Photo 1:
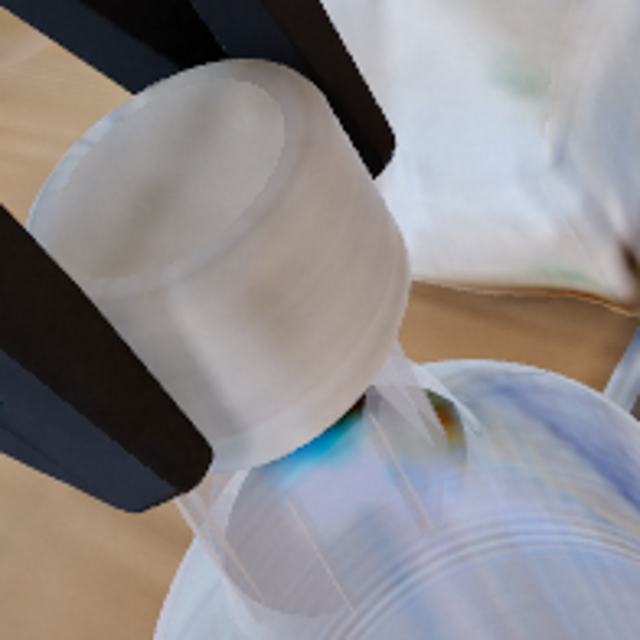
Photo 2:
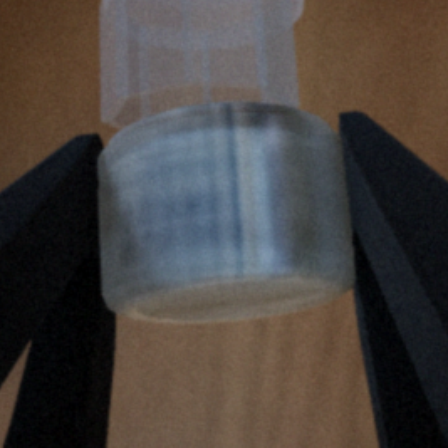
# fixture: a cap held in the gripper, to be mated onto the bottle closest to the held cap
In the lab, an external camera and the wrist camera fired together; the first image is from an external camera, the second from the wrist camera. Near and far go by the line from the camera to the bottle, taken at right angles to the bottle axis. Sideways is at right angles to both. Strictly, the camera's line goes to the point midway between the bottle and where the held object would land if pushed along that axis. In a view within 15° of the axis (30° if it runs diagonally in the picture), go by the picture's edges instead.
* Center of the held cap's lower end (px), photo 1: [264, 333]
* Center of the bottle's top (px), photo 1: [263, 383]
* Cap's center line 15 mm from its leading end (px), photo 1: [190, 209]
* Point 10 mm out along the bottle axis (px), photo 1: [219, 306]
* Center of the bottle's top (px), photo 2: [200, 114]
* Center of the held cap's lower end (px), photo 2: [221, 141]
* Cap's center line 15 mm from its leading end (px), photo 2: [229, 264]
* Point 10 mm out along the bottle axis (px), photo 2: [204, 194]
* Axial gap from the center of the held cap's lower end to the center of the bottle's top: 3.6 mm
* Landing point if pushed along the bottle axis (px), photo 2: [219, 113]
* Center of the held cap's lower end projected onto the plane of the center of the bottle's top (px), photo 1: [280, 361]

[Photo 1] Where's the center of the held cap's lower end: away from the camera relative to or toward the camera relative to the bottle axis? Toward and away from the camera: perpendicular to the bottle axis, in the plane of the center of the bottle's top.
Away

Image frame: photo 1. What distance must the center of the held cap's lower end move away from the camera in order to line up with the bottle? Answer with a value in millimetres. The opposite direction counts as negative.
-1.0

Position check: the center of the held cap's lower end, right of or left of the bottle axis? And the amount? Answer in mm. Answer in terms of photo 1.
Right, 2.2 mm

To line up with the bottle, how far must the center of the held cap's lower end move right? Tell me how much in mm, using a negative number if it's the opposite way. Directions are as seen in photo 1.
-2.2

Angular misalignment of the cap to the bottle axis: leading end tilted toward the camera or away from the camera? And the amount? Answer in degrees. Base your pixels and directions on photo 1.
Toward, 4°

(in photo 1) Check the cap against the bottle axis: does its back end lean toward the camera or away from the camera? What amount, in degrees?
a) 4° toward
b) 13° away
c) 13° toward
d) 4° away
d

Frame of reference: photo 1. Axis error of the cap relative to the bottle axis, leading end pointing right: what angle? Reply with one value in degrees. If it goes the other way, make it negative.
1

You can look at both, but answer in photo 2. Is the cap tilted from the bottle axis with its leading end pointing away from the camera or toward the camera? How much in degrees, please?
Away, 4°
